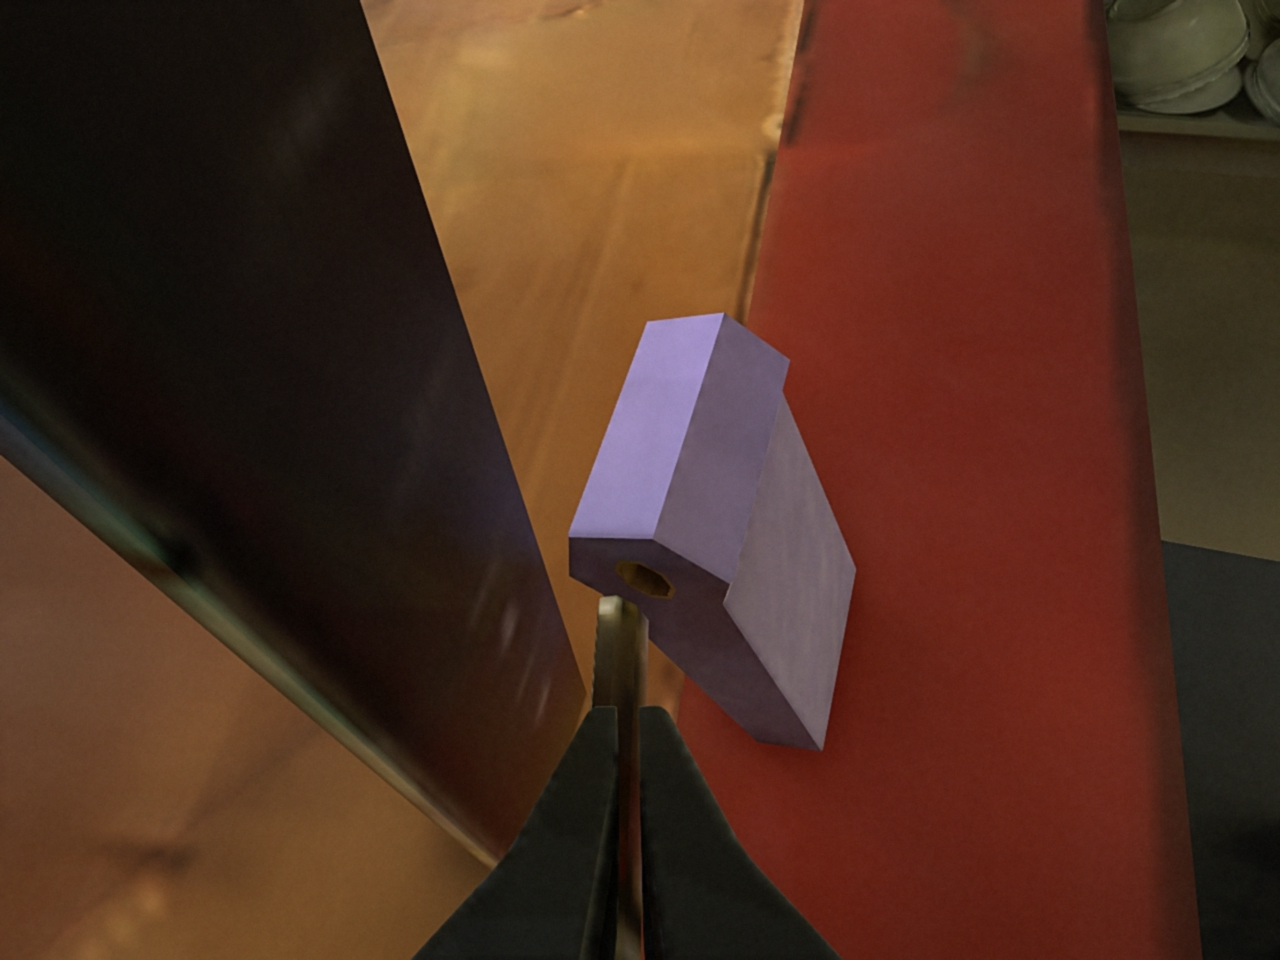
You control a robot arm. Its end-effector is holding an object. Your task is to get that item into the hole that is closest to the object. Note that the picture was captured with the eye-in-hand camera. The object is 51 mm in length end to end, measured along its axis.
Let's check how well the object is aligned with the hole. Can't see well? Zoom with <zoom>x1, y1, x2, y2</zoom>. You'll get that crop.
<zoom>490, 500, 760, 770</zoom>
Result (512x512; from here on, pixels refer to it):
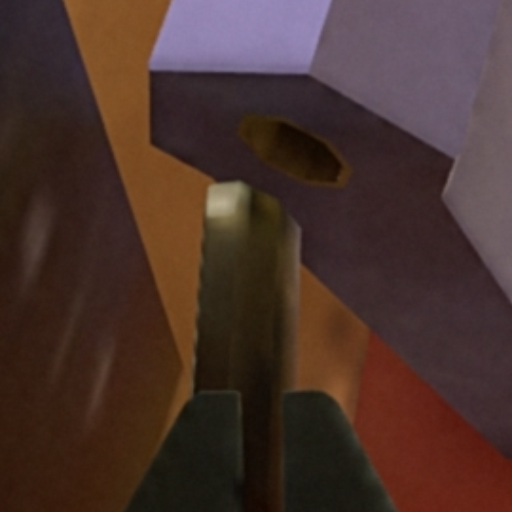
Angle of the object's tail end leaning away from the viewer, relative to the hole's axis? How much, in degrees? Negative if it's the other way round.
-18
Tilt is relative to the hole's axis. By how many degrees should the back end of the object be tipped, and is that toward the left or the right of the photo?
12°, toward the left.
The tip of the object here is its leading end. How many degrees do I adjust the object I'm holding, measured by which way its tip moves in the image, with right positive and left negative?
12°
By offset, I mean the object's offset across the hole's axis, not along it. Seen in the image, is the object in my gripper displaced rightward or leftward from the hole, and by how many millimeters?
Leftward, 1.7 mm
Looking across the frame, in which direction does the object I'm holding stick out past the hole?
To the left.
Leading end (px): [252, 212]
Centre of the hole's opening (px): [294, 151]
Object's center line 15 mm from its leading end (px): [244, 379]
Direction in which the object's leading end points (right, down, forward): [0.03, -0.69, 0.73]
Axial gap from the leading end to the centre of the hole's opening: 6.0 mm
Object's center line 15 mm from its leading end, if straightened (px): [193, 396]
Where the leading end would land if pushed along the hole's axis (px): [274, 144]
